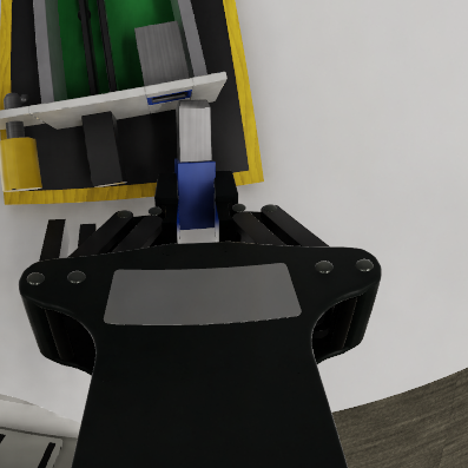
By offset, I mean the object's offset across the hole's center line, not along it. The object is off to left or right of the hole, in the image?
Right

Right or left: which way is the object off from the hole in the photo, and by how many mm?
Right, 8 mm

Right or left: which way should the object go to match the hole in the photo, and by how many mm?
Left, 8 mm

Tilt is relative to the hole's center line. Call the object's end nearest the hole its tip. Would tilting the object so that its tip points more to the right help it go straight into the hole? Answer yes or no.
no

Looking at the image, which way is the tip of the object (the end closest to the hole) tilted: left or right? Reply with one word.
right

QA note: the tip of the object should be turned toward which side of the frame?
Left

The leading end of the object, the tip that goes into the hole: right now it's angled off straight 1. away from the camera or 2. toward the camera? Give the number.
2
